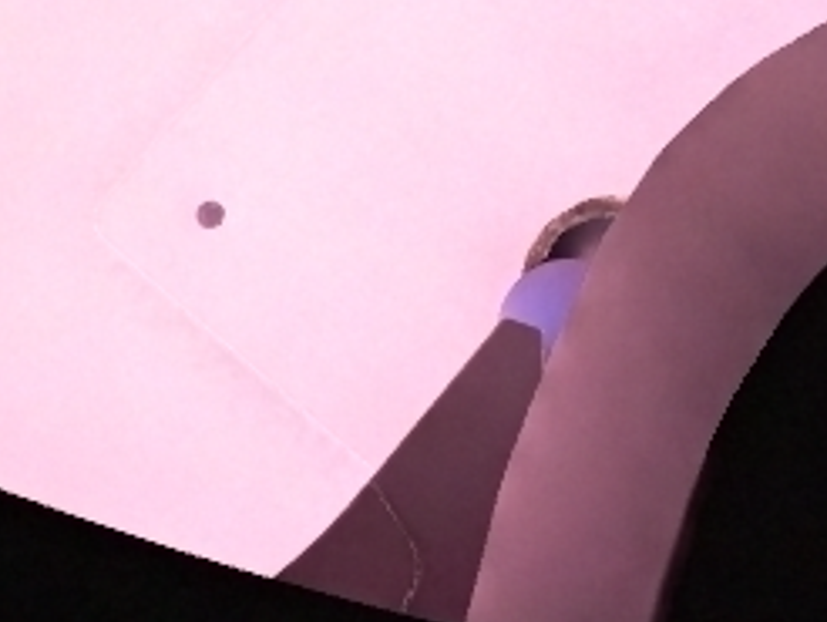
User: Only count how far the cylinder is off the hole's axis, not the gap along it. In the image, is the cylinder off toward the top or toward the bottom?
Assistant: Bottom
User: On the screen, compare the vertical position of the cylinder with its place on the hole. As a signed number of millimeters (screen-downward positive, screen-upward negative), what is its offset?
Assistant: +4 mm
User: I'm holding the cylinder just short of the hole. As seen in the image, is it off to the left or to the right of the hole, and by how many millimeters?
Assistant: To the left, 6 mm
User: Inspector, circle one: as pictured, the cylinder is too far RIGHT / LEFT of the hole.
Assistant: Left
